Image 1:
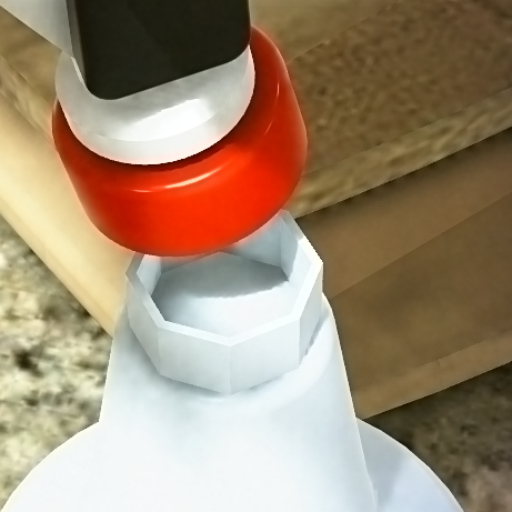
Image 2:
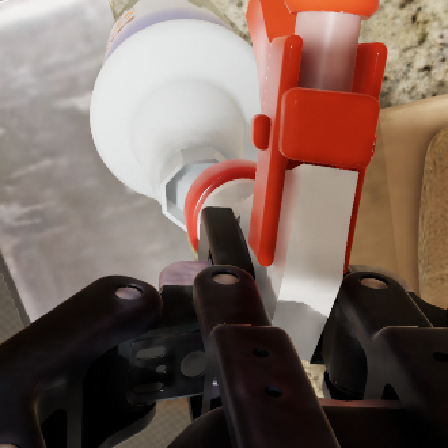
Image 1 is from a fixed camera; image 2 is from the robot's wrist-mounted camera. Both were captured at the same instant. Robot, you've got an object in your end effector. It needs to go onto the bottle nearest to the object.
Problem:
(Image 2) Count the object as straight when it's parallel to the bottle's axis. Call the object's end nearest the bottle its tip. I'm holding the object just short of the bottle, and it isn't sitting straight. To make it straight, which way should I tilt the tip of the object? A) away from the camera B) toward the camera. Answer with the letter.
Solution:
B
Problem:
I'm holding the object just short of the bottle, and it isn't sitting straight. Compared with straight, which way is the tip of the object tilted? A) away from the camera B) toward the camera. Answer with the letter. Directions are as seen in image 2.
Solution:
A
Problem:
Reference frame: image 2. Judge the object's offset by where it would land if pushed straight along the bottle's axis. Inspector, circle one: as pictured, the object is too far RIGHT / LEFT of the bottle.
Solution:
Right
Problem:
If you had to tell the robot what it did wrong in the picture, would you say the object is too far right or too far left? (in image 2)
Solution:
I'd say it's too far right.
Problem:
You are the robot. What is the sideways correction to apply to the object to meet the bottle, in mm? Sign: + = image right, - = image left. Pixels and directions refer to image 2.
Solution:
-9.8 mm
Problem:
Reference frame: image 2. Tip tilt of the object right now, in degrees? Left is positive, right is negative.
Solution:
+3°
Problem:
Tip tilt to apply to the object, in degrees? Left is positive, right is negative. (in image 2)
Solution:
-3°
